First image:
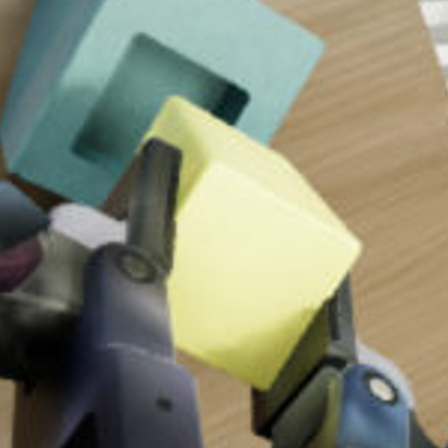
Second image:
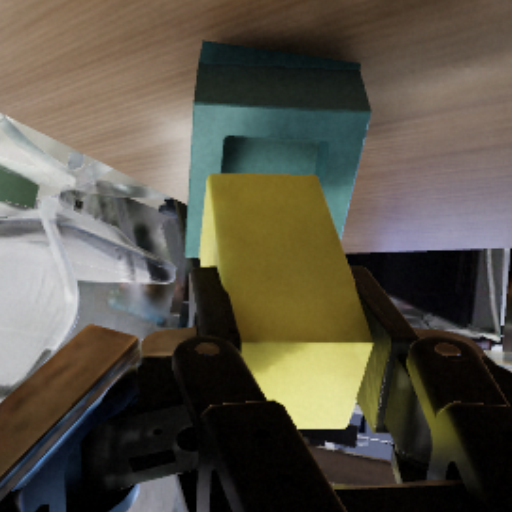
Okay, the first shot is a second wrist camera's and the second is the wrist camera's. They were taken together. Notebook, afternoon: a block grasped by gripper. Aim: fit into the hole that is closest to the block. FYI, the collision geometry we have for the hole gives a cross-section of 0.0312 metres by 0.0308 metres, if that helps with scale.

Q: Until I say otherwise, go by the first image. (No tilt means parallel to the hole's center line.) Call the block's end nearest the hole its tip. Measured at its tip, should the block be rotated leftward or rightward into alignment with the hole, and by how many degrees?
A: Leftward, 6°
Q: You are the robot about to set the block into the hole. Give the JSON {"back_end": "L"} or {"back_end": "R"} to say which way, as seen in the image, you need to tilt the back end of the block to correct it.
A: {"back_end": "R"}
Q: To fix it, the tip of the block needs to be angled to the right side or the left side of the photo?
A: It needs to be angled to the left side.
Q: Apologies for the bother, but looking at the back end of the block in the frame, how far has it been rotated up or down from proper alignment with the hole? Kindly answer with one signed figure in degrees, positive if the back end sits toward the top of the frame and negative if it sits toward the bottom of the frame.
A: +5°
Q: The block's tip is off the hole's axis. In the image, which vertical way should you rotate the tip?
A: Up
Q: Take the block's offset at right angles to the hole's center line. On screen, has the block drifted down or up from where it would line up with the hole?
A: Down
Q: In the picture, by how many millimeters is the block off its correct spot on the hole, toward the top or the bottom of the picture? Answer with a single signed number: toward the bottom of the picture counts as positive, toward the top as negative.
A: +7 mm
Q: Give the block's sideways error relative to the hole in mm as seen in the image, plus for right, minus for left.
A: +2 mm
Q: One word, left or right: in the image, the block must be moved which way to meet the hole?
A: left
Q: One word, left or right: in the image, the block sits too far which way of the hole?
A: right
